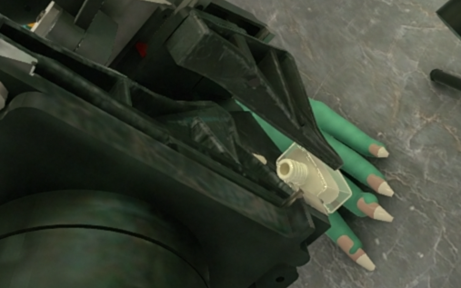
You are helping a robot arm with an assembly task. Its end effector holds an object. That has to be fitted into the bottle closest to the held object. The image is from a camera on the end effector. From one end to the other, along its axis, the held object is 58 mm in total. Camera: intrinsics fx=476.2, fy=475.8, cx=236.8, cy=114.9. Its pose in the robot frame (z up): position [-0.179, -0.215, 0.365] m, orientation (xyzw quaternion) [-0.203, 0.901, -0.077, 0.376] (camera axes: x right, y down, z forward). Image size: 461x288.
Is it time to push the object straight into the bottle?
Yes. It's lined up and straight, so push it straight in.

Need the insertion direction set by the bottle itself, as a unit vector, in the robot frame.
[0.00, 0.00, -1.00]

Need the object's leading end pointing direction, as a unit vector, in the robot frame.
[-0.03, 0.00, -1.00]

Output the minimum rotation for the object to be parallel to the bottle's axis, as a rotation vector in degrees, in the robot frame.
[0, -2, 0]

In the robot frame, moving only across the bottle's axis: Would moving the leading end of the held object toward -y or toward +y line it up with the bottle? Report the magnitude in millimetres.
0.1 mm -y

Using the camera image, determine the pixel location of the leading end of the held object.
x=264, y=161

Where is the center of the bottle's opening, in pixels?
x=284, y=168

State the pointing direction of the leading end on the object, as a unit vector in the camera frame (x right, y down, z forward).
[0.67, 0.30, 0.68]

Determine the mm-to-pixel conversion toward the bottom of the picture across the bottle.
1.9

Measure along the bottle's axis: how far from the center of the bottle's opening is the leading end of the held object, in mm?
17.3 mm

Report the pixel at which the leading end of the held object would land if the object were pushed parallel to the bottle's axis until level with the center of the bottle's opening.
x=284, y=169

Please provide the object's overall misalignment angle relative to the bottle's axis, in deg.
1.7
